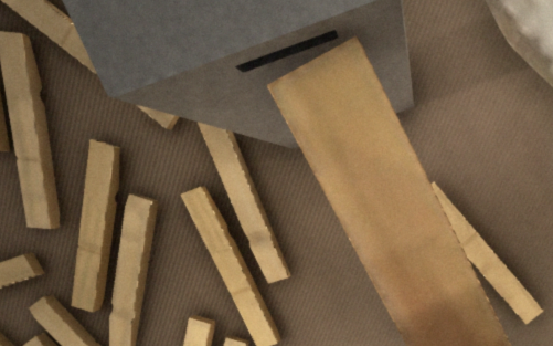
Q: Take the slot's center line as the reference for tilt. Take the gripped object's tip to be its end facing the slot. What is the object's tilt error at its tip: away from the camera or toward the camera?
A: The tip is off by 6° away from the camera.

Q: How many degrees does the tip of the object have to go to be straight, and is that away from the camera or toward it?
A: 6°, toward the camera

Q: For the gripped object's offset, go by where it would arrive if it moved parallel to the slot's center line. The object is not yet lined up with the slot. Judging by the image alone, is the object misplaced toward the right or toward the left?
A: Toward the right

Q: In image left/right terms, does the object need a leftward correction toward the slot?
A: Yes

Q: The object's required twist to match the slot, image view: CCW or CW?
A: CCW

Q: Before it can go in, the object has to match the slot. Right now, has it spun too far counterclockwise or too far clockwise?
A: clockwise

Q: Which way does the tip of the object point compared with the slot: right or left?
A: Left
